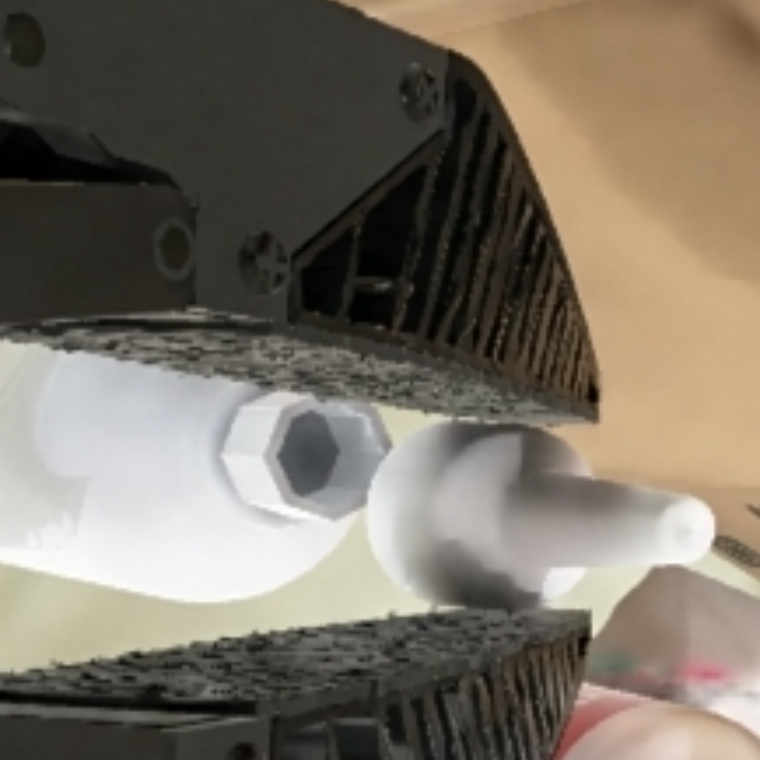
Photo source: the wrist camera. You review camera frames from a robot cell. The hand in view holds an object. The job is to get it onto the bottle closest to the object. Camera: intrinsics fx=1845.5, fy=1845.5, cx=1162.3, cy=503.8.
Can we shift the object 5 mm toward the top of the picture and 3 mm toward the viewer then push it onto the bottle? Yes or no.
Yes. It's already straight, so go ahead.
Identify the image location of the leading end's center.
(452, 513)
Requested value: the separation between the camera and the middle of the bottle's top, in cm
22.6 cm
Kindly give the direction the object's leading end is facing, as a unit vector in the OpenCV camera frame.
[-0.76, -0.03, 0.65]
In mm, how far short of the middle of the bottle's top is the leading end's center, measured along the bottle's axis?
22 mm
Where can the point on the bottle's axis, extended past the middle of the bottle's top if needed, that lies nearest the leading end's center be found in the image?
(425, 462)
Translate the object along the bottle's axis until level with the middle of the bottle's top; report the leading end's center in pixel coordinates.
(357, 502)
